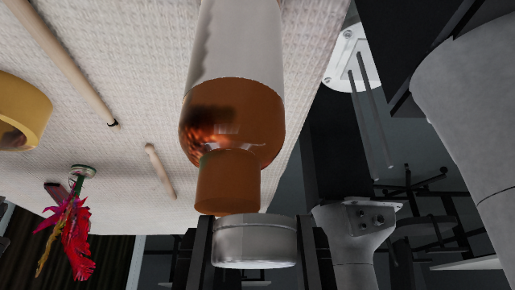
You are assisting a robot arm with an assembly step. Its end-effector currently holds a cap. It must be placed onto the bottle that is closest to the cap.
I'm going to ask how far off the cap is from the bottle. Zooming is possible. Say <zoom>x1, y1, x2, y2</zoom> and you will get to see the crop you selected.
<zoom>150, 90, 350, 290</zoom>
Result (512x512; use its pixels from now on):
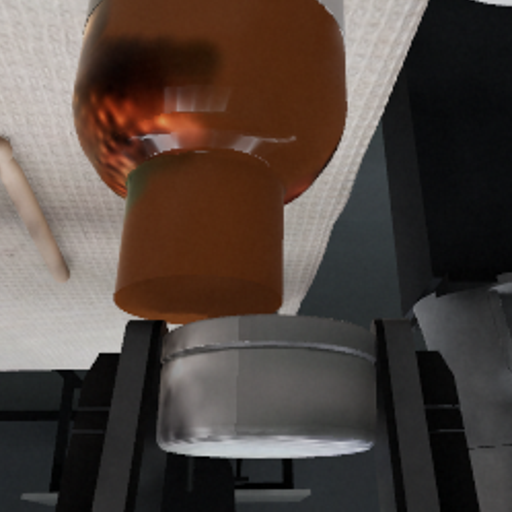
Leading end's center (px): (269, 341)
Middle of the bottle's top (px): (199, 302)
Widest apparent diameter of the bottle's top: 170 px
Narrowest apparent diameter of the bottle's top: 51 px
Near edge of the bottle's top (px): (195, 274)
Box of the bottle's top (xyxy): [112, 274, 283, 325]
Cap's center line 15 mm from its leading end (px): (269, 425)
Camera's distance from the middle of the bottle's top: 14.6 cm
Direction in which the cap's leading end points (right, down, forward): [0.00, -0.88, 0.48]
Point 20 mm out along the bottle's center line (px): (195, 407)
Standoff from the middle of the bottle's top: 8.7 mm
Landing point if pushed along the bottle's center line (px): (268, 297)
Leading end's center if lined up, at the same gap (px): (197, 346)
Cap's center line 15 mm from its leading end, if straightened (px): (270, 424)
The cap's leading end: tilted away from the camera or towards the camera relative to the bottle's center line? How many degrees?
Towards, 1°
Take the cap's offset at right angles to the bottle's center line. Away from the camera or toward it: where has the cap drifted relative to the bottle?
Toward it
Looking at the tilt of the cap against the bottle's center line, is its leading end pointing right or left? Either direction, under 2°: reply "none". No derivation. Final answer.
none
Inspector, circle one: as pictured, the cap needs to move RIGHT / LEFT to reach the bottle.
Left
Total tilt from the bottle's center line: 2°
